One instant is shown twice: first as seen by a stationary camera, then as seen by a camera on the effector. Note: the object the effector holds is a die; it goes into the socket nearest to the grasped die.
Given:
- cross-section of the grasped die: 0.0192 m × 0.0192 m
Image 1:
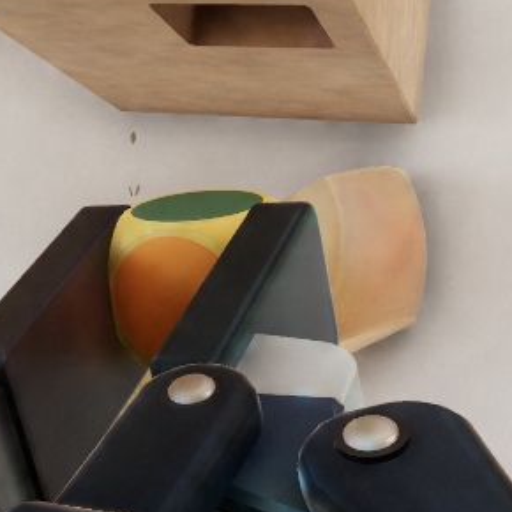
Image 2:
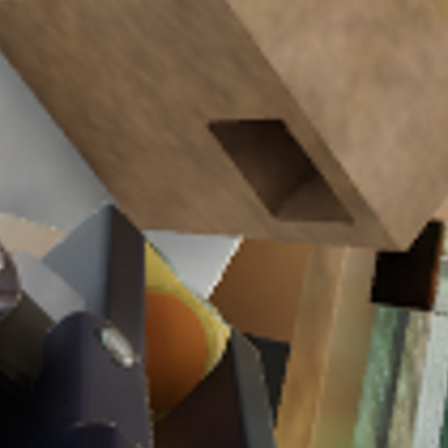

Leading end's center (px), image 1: (196, 205)
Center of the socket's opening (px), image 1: (244, 26)
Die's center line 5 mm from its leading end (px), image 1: (200, 243)
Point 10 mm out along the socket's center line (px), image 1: (235, 102)
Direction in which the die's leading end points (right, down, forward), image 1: [-0.13, -0.97, -0.22]
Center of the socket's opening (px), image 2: (278, 171)
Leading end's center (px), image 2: (184, 279)
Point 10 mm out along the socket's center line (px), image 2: (237, 218)
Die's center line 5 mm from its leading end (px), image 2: (157, 305)
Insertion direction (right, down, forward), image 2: [0.61, -0.60, 0.52]
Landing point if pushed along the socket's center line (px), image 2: (289, 160)
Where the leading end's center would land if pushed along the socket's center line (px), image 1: (218, 16)

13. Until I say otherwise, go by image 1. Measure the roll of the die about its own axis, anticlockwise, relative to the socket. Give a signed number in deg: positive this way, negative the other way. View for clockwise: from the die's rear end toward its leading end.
5

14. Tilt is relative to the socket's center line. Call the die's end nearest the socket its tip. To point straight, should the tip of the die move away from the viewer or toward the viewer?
away

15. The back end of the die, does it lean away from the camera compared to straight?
Yes

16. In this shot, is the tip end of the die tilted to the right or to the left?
It's tilted to the left.

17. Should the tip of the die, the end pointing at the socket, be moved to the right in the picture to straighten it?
Yes

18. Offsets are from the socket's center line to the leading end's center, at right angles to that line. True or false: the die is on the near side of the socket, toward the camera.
True

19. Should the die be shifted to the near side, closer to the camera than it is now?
No
